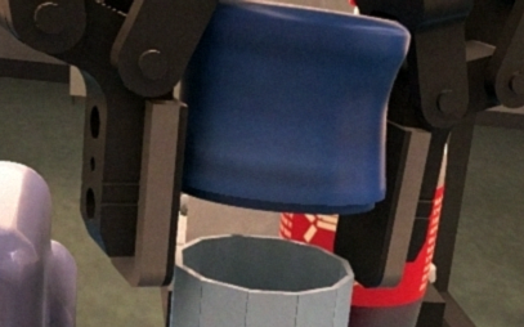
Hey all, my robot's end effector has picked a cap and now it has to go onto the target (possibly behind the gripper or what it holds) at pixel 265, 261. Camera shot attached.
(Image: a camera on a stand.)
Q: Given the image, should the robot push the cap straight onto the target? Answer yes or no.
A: No. Tilt the cap's top 6 degrees to the near side, pivoting on its bottom. Move the cap 1.0 mm left and 2.5 mm to the far side. Then slide it straight on.
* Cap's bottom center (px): (277, 194)
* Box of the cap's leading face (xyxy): [176, 177, 373, 214]
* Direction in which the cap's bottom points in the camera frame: [-0.13, 0.96, 0.24]
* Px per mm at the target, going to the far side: 1.5
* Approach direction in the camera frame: [-0.16, 0.93, 0.34]
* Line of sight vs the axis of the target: 71 degrees
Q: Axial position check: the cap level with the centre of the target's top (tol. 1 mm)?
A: No
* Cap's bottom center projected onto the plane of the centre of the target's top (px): (269, 266)
